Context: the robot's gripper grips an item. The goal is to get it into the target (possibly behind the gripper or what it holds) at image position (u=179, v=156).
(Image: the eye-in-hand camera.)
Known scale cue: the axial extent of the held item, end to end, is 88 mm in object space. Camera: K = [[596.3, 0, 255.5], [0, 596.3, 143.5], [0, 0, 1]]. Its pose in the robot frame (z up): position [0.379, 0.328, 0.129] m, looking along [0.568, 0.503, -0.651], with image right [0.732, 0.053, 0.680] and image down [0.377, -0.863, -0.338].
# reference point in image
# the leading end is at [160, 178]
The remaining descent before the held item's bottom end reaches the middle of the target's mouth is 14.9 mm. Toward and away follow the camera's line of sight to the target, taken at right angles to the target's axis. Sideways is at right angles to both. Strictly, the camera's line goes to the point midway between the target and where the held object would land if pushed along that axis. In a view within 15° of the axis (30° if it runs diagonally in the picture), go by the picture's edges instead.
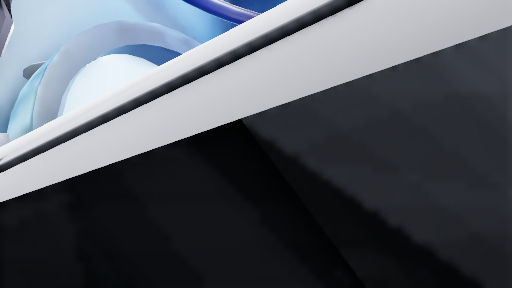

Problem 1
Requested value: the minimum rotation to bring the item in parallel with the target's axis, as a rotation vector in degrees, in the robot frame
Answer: [7, -13, 0]
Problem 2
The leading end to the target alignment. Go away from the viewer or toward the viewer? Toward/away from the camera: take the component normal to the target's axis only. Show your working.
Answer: Leading end at [160, 178], target at [179, 156]
Gap along the axis ≈ 14.9 mm
Pushed straight in, it lands at [123, 197]
Its miss has a component of 68.7 px toward the viewer
Scale that way ≈ 3.24 px/mm
Offset = 68.7 / 3.24 = 21.2 mm
Final answer: away
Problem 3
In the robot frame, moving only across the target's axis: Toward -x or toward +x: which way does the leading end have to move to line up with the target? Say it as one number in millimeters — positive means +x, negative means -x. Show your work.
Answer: Move toward the bottom of the picture ≈ -2.4 mm, along [0.70, -0.72, 0.00]
Move away from the viewer ≈ 21.2 mm, along [0.72, 0.70, 0.00]
x: -2.4 × 0.7 + 21.2 × 0.72 = 13.6 mm
Final answer: 13.6
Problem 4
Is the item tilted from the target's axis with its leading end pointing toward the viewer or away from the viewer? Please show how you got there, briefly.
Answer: If it were straight, the item would be seen about 40° from end-on
It's seen about 54° from end-on
Its rear end leans 54 - 40 = 14° away from the viewer, so its leading end points toward the viewer
Final answer: toward
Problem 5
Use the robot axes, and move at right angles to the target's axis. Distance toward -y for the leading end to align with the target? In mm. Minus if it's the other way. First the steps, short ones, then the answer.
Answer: Move toward the bottom of the picture ≈ -2.4 mm, along [0.70, -0.72, 0.00]
Move away from the viewer ≈ 21.2 mm, along [0.72, 0.70, 0.00]
y: -2.4 × -0.72 + 21.2 × 0.7 = 16.6 mm
Final answer: -16.6
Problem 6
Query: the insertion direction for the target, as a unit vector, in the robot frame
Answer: [0.00, 0.00, -1.00]
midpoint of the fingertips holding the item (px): [385, 63]
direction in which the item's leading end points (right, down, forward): [-0.83, 0.34, 0.44]
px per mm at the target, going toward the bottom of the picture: 3.9
